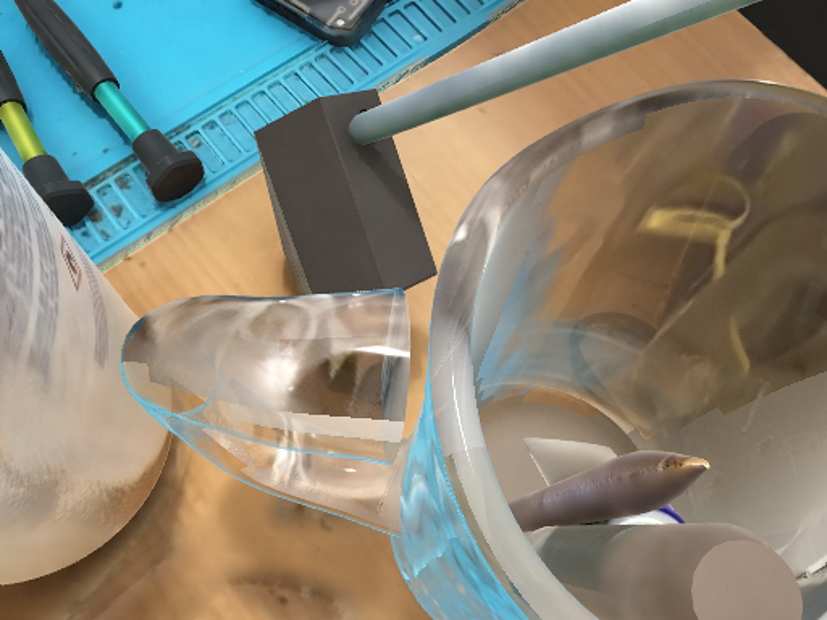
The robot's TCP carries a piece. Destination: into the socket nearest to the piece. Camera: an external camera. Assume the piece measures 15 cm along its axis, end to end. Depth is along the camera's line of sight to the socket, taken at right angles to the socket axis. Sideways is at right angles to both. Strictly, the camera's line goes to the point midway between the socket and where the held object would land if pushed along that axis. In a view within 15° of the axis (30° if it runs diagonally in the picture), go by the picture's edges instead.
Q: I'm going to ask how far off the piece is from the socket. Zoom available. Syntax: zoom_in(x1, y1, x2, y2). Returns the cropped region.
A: zoom_in(290, 30, 480, 220)
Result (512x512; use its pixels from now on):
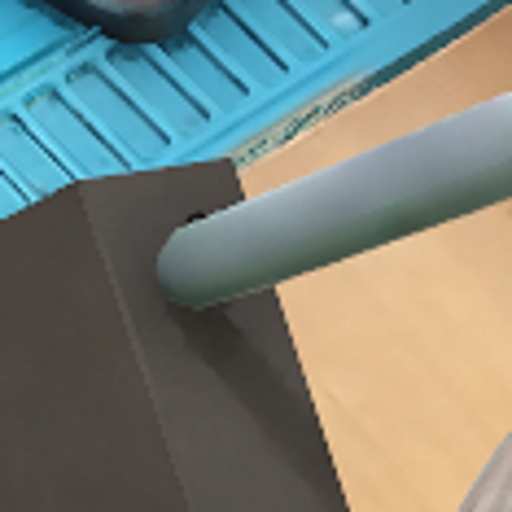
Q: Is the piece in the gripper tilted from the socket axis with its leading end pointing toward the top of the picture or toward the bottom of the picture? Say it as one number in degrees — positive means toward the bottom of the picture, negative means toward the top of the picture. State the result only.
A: -1
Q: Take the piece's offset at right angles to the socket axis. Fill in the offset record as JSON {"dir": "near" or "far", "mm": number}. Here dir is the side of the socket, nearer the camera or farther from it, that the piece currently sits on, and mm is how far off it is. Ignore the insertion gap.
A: {"dir": "near", "mm": 5}
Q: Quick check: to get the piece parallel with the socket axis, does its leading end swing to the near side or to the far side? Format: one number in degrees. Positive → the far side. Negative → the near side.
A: -10
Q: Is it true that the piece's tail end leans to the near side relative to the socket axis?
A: yes
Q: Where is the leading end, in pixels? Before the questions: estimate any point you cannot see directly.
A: (172, 275)
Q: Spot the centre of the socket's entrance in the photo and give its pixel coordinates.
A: (210, 262)
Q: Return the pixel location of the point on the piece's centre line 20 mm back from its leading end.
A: (334, 208)
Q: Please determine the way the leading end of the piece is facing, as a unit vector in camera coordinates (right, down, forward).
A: [-0.63, 0.04, 0.78]
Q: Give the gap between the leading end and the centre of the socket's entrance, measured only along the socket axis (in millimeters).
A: 0
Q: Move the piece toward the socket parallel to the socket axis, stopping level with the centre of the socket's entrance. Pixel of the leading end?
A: (169, 277)
